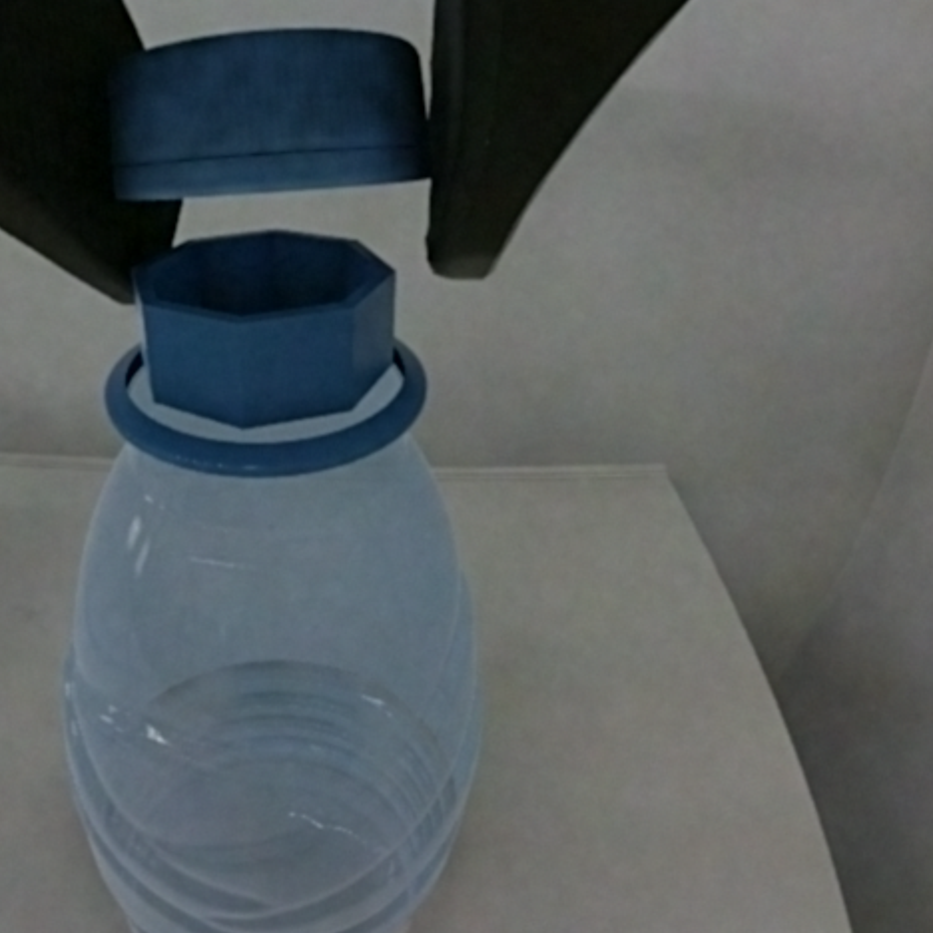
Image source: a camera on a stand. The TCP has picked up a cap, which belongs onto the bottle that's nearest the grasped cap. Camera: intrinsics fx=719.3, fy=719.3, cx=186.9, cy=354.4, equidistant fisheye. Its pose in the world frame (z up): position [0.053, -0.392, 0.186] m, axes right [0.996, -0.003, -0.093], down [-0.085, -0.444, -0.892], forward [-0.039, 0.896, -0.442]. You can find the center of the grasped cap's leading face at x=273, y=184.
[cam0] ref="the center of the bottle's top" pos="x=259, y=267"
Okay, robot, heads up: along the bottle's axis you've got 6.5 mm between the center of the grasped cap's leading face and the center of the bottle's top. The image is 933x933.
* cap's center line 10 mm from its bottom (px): x=265, y=85
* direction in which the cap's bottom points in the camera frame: [0.09, 0.96, 0.26]
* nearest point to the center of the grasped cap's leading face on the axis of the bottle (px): x=255, y=200
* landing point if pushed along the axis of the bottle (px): x=277, y=246
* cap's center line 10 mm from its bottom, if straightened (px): x=267, y=85
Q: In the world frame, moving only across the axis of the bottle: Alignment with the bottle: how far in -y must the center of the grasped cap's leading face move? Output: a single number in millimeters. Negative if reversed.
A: 6
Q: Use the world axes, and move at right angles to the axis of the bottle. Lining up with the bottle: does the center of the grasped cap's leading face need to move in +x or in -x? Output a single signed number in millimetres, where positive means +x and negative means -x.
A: -2
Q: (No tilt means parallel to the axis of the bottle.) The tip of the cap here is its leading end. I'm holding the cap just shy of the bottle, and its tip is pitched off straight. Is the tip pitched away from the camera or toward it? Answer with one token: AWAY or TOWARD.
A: TOWARD
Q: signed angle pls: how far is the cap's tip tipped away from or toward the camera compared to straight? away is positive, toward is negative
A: -11°
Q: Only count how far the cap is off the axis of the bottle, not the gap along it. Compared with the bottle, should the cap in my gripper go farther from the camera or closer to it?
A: It should go closer to the camera.
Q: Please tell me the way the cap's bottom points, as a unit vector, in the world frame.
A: [0.00, -0.19, -0.98]
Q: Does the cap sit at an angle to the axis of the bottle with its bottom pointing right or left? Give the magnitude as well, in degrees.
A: right, 1°
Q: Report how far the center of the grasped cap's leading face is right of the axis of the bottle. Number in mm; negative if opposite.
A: 2
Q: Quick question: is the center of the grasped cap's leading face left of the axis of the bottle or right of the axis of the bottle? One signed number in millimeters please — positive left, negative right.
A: -2
